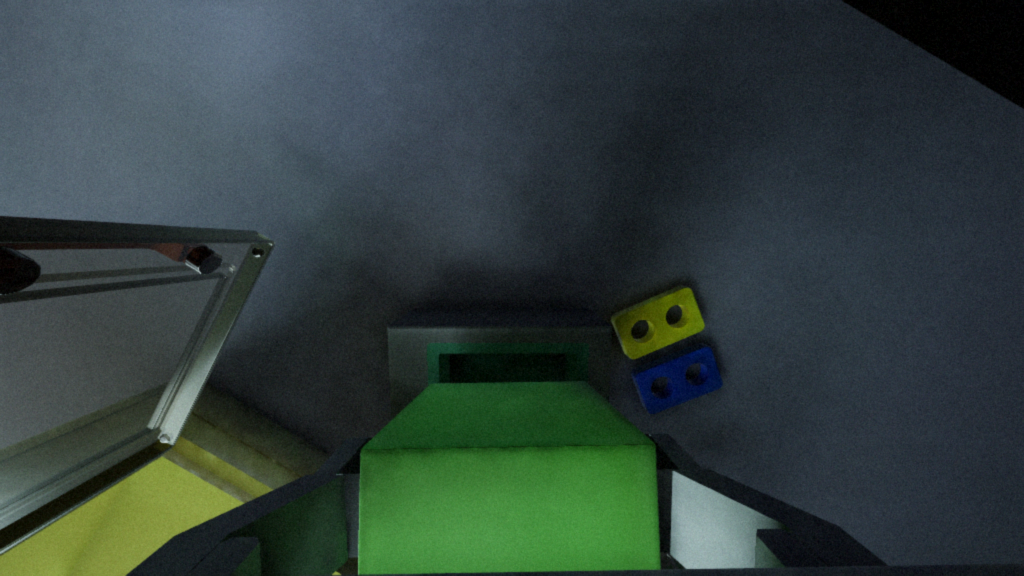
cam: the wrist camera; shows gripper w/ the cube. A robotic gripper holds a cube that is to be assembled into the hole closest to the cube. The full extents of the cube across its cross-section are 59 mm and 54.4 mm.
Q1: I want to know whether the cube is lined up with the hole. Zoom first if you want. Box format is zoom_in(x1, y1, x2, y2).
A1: zoom_in(340, 216, 700, 576)
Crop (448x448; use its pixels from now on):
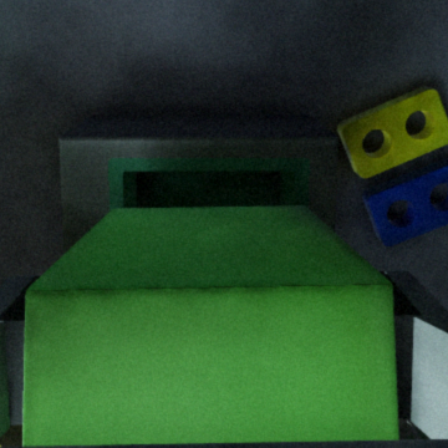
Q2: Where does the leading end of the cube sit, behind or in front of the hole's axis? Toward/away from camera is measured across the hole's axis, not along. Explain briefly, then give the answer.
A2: Leading end at [210, 298], hole at [209, 246]
Gap along the axis ≈ 24.4 mm
Pushed straight in, it lands at [209, 256]
Its miss has a component of 10.0 px away from the viewer
Scale that way ≈ 2.65 px/mm
Offset = 10.0 / 2.65 = 3.8 mm
Answer: Behind
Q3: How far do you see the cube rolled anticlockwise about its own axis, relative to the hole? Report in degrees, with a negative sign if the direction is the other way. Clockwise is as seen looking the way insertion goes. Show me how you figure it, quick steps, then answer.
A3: Across its leading end, its midline runs from [111, 300] to [308, 297]
Matched to the hole, that would run from [111, 299] to [308, 298]
So it's rolled about 1° anticlockwise
Answer: +1
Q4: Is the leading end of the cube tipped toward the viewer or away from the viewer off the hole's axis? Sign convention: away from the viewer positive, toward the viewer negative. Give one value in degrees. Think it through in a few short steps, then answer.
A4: If it were straight, the cube would be seen about 34° from end-on
It's seen about 22° from end-on
Its tail end leans 34 - 22 = 12° toward the viewer, so its leading end points away from the viewer
Answer: +12
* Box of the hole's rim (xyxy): [122, 170, 295, 319]
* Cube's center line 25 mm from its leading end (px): [210, 343]
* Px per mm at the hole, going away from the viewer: 2.7
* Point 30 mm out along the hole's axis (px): [210, 298]
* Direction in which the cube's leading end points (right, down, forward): [-0.01, 0.07, 1.00]
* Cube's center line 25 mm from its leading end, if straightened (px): [211, 363]
